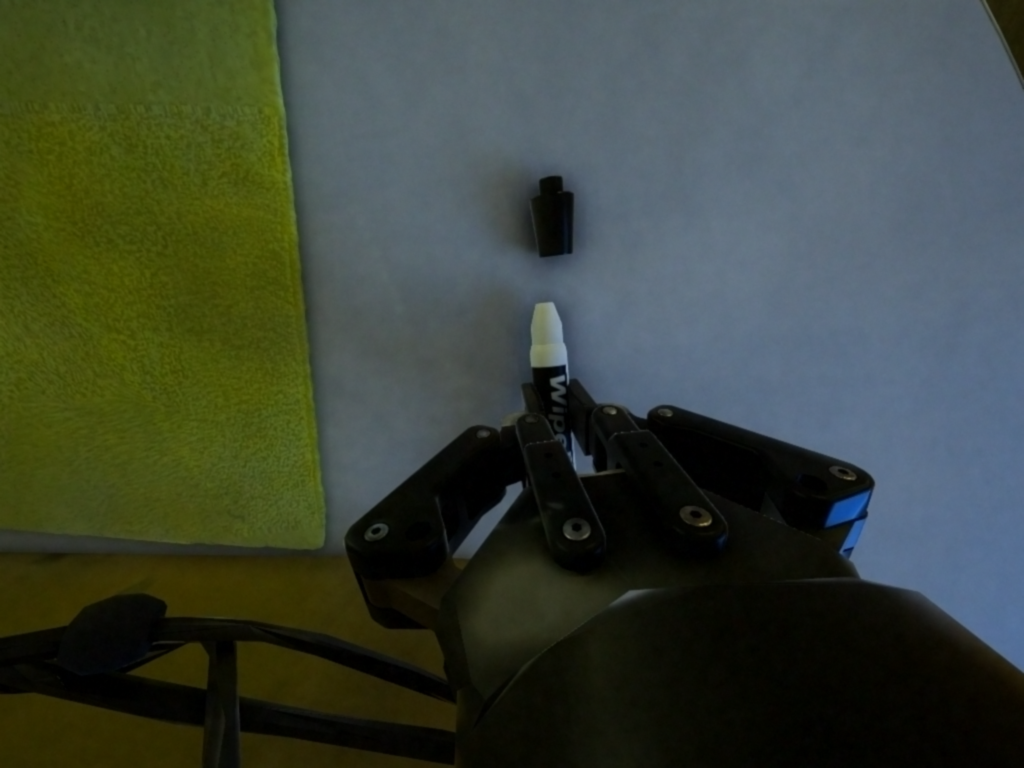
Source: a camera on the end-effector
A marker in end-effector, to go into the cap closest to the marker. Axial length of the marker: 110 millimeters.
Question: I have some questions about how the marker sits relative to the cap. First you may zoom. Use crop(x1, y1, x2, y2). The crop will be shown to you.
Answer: crop(450, 230, 640, 420)
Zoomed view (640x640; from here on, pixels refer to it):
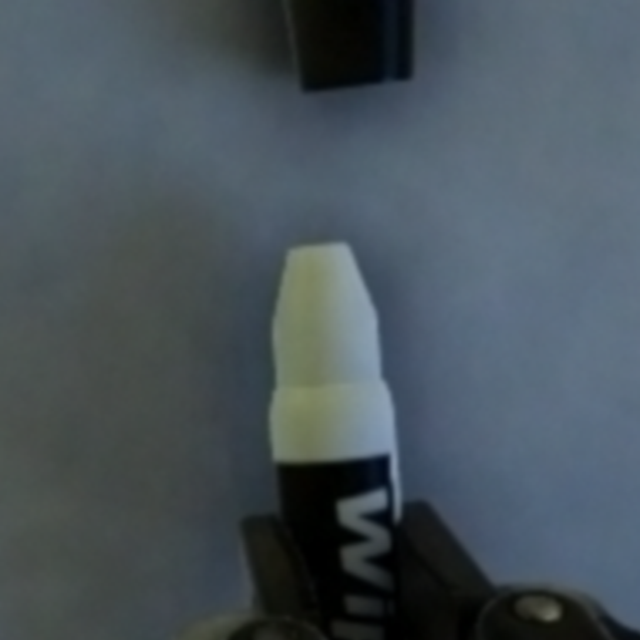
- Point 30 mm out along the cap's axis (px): (372, 308)
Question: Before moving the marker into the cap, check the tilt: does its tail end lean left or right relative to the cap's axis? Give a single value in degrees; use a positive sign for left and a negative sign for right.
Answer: 0
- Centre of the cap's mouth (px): (356, 84)
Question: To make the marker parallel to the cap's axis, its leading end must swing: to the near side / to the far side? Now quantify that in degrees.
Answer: Near side, 12°
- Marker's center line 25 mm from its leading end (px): (332, 429)
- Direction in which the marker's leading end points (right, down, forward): [-0.09, -0.99, -0.14]
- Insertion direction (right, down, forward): [-0.12, -0.93, -0.34]
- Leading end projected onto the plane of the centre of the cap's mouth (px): (305, 90)
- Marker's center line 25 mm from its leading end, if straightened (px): (333, 422)
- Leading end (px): (318, 247)
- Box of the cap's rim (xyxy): [301, 77, 412, 90]
